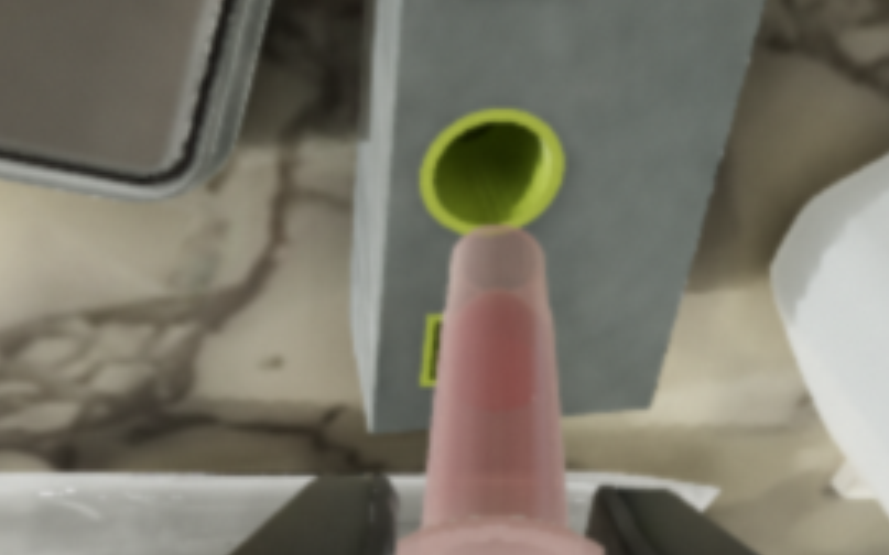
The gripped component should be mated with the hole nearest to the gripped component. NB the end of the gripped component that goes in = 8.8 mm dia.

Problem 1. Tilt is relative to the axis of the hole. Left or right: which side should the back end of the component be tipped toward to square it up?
Right

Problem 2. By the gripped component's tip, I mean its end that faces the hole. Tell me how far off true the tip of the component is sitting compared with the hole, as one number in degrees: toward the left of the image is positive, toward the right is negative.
-13.3°

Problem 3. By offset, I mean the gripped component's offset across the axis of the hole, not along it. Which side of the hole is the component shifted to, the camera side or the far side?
The camera side, 5.1 mm.

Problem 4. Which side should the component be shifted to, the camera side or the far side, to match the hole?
The far side, 5.1 mm.

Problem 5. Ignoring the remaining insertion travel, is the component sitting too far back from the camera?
No.

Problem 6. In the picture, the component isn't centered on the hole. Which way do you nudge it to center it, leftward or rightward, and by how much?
Rightward, 2.7 mm

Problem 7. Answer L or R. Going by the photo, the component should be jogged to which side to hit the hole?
R

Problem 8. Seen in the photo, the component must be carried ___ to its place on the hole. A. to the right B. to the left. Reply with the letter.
A
